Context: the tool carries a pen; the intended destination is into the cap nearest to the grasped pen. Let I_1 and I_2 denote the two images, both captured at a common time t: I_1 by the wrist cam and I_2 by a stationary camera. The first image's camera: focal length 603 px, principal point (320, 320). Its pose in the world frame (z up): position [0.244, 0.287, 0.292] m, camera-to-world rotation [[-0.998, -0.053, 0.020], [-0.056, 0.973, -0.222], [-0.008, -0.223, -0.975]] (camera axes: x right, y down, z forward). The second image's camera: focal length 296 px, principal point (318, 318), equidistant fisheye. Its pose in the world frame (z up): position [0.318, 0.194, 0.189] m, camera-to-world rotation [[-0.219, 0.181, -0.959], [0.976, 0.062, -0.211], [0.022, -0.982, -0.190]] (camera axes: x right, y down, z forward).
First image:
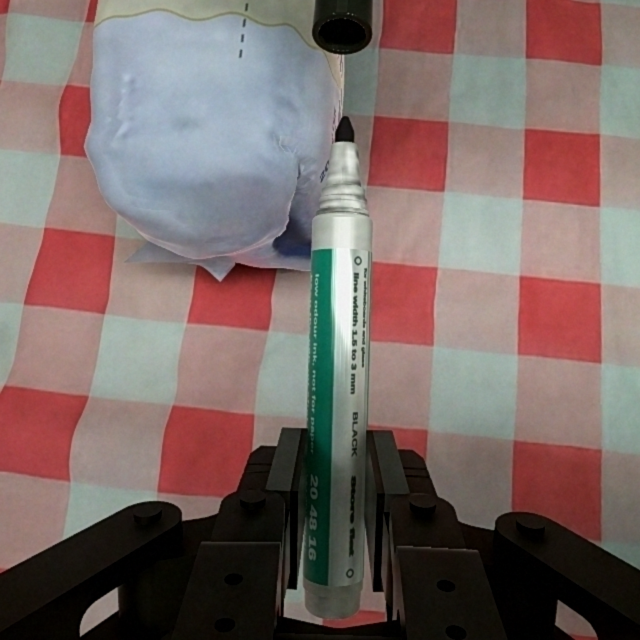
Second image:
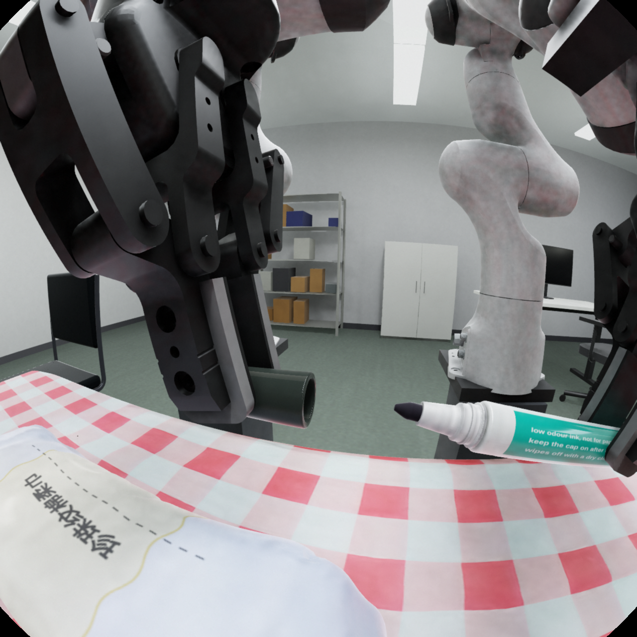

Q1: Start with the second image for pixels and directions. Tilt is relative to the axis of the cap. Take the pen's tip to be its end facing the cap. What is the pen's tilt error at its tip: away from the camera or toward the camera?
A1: The tip is off by 7° toward the camera.

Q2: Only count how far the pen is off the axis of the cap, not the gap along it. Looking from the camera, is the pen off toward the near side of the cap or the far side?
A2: Far side

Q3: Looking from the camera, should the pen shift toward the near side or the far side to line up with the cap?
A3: Near side
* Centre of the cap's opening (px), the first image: (342, 35)
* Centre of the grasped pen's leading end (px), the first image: (345, 116)
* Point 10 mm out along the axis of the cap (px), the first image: (340, 68)
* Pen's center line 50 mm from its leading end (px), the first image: (340, 308)
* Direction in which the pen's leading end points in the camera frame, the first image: [0.03, -1.00, 0.02]
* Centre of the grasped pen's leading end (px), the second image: (394, 407)
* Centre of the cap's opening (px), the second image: (309, 400)
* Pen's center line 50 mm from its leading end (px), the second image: (535, 436)
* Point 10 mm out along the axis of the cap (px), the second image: (344, 404)
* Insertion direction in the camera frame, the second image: [-0.98, -0.07, 0.21]
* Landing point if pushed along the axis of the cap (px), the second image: (311, 398)
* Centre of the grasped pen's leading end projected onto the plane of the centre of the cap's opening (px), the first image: (349, 36)
